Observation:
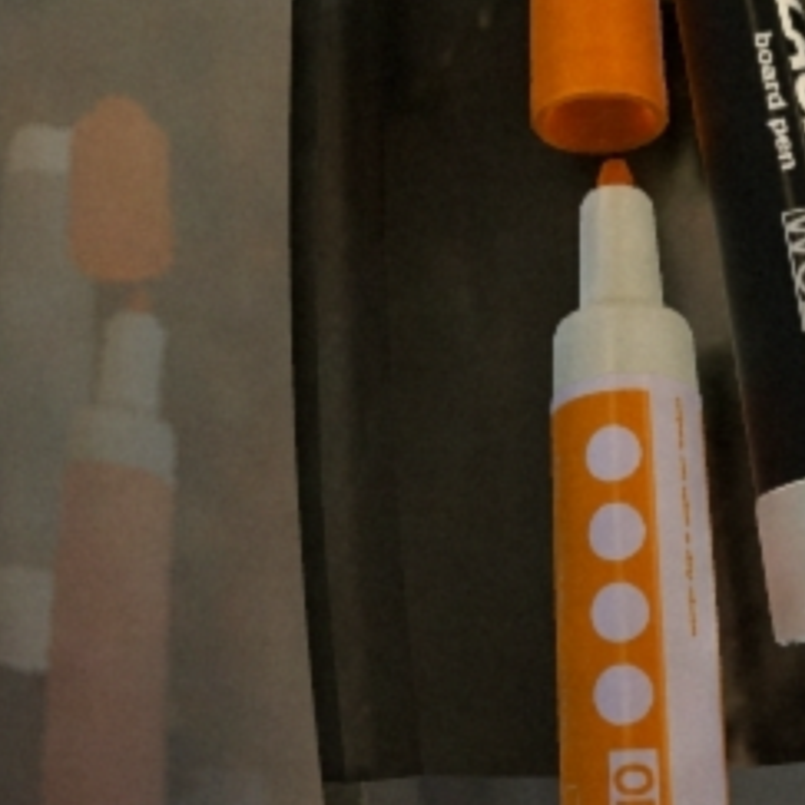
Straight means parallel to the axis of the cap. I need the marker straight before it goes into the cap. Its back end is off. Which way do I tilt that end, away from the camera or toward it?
Away from the camera.

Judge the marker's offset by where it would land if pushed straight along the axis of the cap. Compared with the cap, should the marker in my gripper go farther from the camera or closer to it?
It should go closer to the camera.

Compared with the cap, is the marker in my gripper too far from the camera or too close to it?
It's too far from the camera.

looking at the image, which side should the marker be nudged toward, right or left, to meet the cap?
left
